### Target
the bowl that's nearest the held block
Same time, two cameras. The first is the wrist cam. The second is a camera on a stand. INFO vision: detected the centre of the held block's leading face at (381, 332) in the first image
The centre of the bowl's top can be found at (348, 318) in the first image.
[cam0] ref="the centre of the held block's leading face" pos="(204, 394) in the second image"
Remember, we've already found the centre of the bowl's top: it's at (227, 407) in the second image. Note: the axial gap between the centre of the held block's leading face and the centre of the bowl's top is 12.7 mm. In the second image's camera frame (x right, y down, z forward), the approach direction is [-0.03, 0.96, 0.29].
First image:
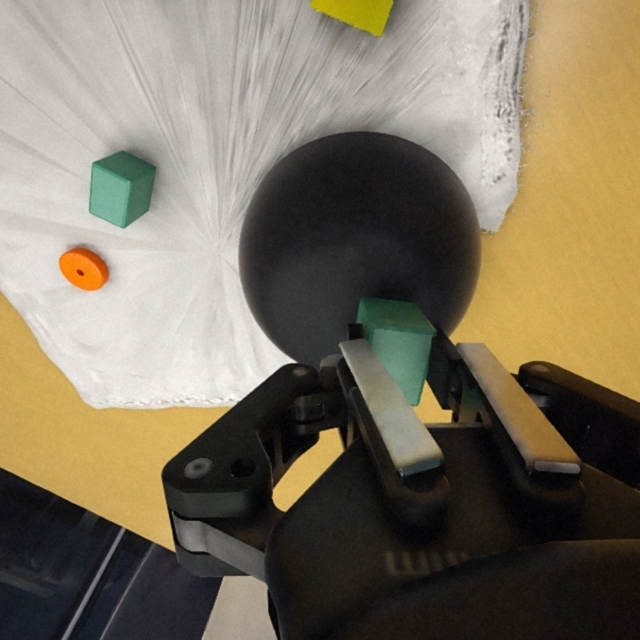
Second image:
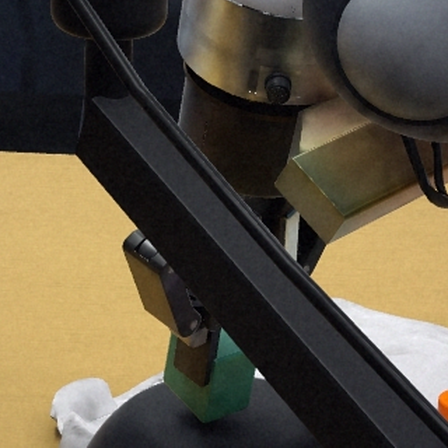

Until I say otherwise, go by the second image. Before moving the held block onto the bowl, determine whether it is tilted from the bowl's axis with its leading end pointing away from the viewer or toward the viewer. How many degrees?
Away, 18°

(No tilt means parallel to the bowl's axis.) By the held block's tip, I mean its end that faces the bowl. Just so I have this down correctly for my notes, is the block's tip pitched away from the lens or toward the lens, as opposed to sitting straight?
Away

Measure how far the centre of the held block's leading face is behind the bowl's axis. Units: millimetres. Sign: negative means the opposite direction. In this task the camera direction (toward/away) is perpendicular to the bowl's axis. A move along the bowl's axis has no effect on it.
-14.3

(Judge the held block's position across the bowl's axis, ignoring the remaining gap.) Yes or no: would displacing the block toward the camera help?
No

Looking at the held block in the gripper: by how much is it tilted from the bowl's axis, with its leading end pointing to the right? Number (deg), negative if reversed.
-7

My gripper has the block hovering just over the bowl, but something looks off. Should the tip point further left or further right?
Further right.
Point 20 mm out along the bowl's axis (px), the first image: (345, 341)
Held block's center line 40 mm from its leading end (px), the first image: (395, 366)
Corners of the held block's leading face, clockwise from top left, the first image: (360, 295), (414, 302), (400, 366), (349, 360)
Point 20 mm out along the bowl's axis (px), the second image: (228, 371)
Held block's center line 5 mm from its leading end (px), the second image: (206, 387)
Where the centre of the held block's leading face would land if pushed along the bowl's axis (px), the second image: (204, 418)
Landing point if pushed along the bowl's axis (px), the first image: (381, 318)

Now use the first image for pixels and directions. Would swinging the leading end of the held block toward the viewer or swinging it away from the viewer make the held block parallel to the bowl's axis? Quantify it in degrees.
Toward, 18°

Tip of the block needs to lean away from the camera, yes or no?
No
